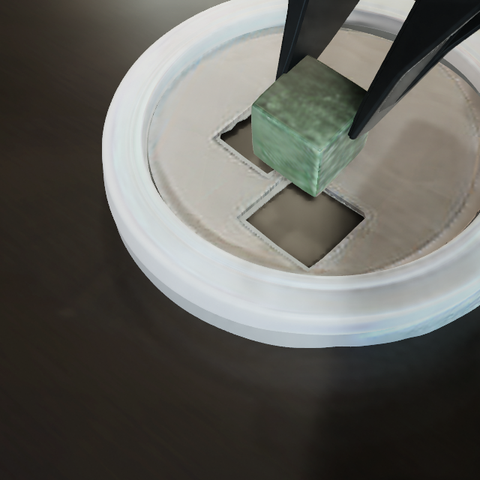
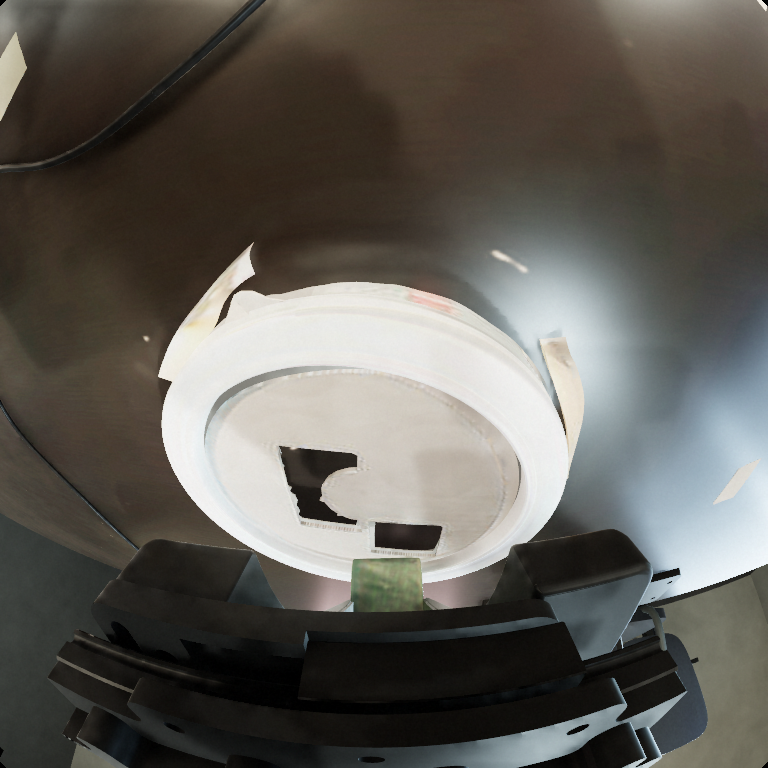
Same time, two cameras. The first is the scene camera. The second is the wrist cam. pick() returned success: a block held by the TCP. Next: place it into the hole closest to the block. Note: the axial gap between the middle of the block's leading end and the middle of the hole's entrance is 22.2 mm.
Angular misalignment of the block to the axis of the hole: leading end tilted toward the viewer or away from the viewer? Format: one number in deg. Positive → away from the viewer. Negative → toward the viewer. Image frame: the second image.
-5
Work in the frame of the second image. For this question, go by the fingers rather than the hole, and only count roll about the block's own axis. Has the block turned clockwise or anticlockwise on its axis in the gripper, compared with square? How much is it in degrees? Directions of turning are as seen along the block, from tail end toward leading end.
1° anticlockwise
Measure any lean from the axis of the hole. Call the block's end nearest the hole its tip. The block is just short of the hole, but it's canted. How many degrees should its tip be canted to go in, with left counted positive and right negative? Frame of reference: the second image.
-6°
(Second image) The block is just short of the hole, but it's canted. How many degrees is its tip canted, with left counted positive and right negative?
+6°
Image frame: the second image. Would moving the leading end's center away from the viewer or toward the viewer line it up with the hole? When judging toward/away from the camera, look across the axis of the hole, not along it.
Away
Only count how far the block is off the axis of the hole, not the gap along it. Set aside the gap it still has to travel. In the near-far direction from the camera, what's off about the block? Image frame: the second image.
It's too near the camera.
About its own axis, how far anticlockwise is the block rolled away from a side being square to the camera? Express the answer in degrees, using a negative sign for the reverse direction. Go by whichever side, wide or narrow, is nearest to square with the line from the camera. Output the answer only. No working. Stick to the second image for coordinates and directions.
+1
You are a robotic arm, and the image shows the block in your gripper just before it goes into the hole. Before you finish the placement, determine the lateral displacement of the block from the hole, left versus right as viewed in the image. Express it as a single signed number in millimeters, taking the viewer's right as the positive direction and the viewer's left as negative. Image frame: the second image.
-7.4 mm
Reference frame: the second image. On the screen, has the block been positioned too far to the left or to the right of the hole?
It has been positioned too far to the left.
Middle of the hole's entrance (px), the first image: (301, 217)
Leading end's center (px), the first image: (308, 150)
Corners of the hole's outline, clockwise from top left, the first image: (235, 219), (294, 166), (368, 215), (309, 273)
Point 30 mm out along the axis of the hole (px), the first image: (303, 165)
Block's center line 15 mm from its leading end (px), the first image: (310, 126)
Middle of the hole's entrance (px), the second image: (404, 540)
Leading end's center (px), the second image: (387, 568)
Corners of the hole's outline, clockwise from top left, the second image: (368, 521), (443, 525), (436, 557), (370, 553)
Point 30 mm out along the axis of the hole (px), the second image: (400, 593)
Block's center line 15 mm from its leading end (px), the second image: (387, 598)
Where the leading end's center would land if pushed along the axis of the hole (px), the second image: (391, 528)
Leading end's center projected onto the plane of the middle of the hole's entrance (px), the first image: (307, 189)
